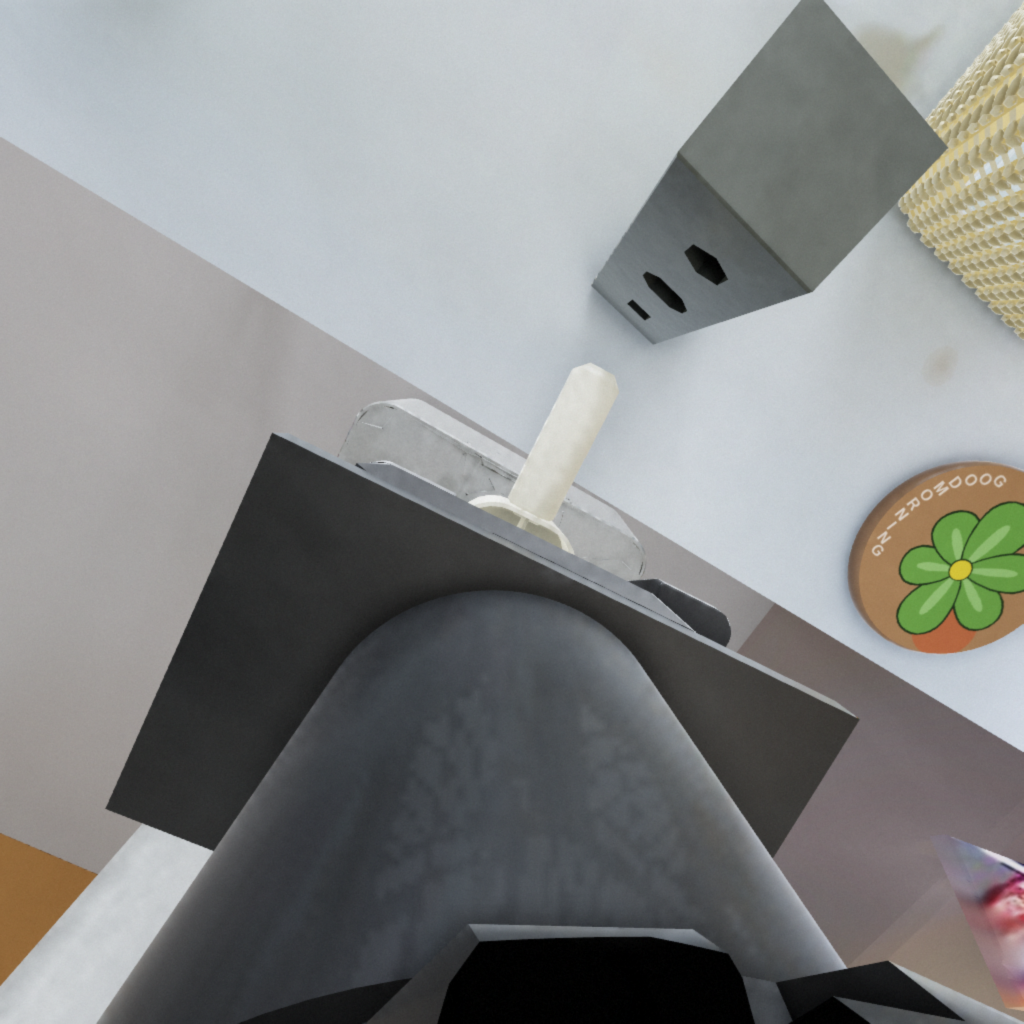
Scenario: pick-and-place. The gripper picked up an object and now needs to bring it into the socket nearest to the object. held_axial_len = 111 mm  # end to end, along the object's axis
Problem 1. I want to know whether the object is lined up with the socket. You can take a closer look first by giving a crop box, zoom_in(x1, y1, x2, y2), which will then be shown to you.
zoom_in(400, 170, 760, 530)
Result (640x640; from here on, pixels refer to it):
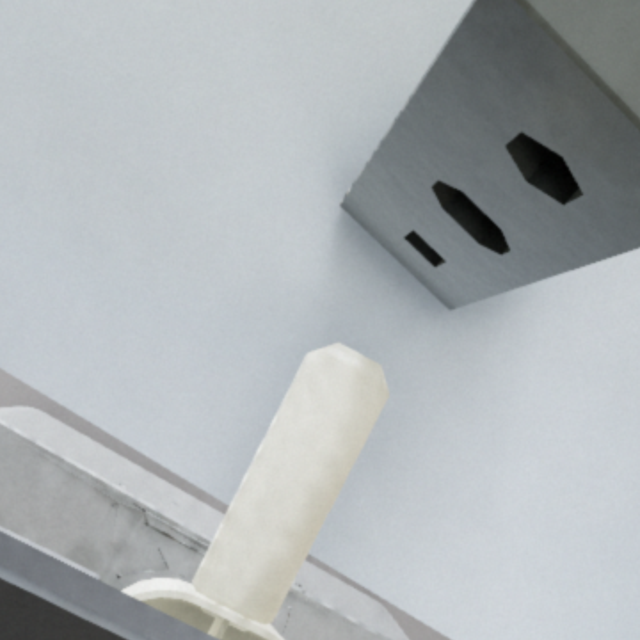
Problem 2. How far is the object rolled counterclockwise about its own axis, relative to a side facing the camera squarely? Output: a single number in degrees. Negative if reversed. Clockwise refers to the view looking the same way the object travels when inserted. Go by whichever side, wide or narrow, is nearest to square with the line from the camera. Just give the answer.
-8
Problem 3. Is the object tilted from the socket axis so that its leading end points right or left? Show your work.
Leading end at [356, 355]
50 mm back along its center line: [236, 592]
If it were straight, that would be at [185, 553]
The difference has a component of 62.8 px right
At about 5.07 px/mm, that's 62.8 / 5.07 = 12.4 mm
Its rear end leans asin(12.4 / 50) = 14° that way, so its leading end points left
Final answer: left
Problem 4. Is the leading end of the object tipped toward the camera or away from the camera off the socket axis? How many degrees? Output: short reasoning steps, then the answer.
If it were straight, the object would be seen about 83° from end-on
It's seen about 77° from end-on
Its rear end leans 83 - 77 = 6° toward the camera, so its leading end points away from the camera
Final answer: away, 6°
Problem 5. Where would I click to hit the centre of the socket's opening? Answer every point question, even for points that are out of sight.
[470, 218]
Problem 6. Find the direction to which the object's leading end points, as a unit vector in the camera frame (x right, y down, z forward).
[0.45, -0.89, -0.10]
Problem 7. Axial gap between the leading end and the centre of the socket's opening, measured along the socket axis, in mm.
30.7 mm
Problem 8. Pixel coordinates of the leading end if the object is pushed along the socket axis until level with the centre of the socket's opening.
[473, 221]
